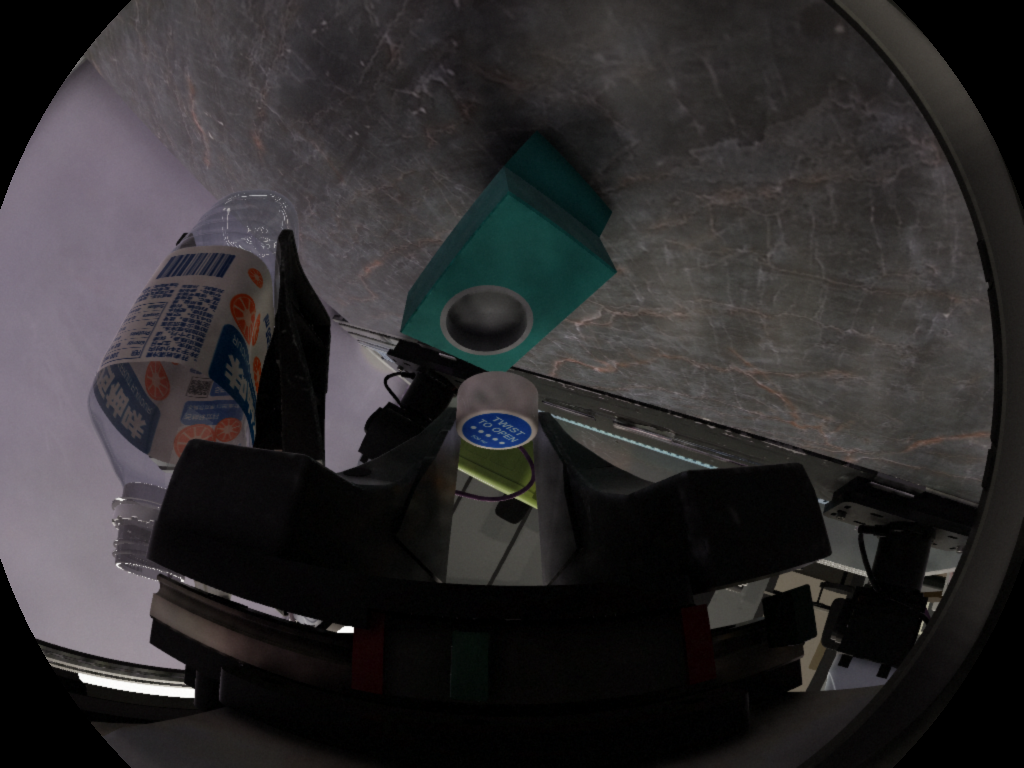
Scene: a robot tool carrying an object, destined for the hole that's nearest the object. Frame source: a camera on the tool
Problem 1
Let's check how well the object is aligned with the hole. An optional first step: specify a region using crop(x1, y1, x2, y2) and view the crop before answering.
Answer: crop(400, 240, 620, 460)
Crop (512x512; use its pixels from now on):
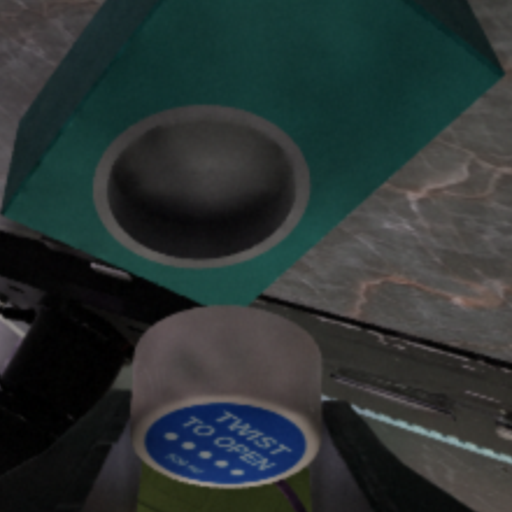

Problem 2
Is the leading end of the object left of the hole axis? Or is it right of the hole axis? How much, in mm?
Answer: right, 2.8 mm

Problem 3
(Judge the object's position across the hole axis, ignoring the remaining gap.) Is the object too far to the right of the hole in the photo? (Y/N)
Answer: Y

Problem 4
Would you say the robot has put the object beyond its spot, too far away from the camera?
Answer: Yes

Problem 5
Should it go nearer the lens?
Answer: Yes
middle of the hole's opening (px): [201, 193]
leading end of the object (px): [227, 363]
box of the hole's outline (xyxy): [106, 117, 296, 259]
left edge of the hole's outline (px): [107, 199]
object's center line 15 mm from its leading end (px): [225, 443]
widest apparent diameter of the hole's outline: 189 px
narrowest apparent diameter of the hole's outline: 141 px
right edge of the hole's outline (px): [296, 188]
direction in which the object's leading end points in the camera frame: [0.00, -0.80, 0.60]
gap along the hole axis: 29.8 mm
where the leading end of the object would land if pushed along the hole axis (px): [219, 236]
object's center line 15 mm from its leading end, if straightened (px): [233, 441]
